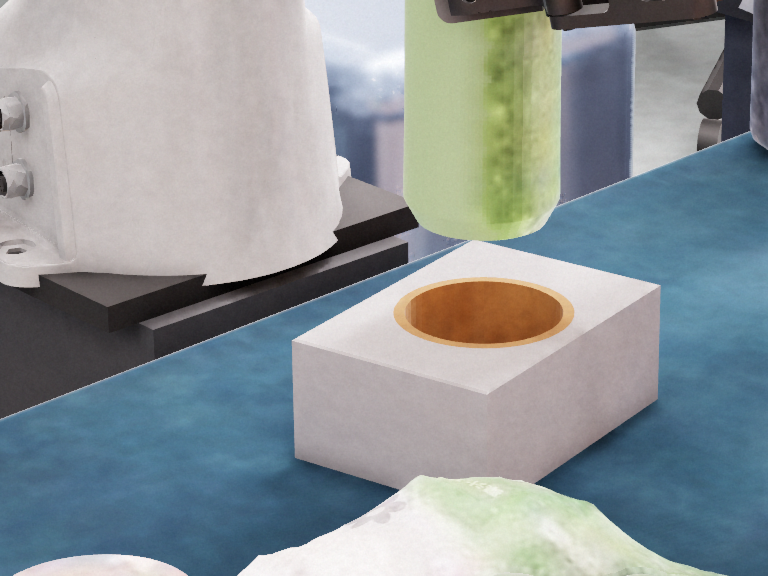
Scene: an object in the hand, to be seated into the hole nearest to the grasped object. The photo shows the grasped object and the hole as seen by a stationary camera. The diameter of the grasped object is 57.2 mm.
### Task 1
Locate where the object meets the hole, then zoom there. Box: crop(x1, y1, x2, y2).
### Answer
crop(280, 0, 710, 430)
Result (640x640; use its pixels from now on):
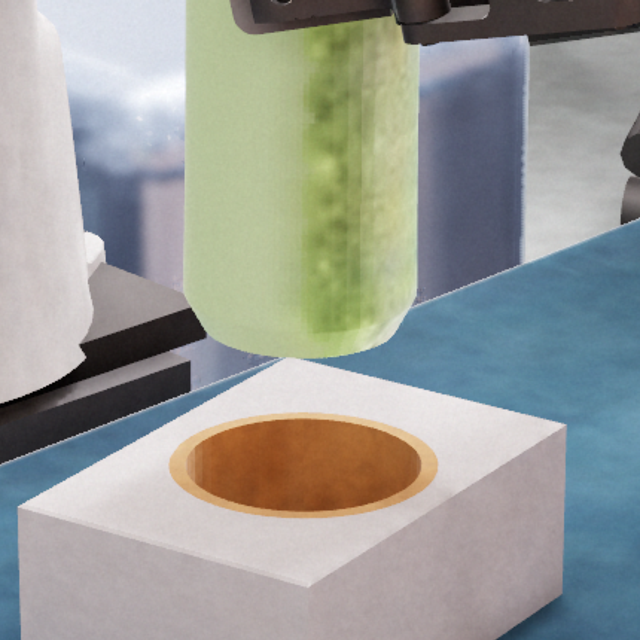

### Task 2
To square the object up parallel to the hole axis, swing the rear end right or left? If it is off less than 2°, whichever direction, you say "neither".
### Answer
neither

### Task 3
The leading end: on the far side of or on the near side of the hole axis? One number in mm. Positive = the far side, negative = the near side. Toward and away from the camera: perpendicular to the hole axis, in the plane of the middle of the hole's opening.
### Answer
8.5

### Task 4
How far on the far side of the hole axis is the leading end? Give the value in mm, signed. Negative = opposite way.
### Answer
8.5

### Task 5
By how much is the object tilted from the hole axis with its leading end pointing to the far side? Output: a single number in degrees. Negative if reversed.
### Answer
0
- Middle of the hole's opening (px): [304, 463]
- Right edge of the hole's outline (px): [422, 464]
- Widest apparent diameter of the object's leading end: 198 px
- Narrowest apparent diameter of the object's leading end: 71 px
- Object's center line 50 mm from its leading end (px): [302, 131]
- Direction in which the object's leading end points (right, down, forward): [0.00, 0.92, 0.38]
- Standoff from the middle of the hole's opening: 33.7 mm
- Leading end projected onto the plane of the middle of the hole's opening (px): [299, 450]
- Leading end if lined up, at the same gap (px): [304, 336]
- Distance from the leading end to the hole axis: 8.6 mm
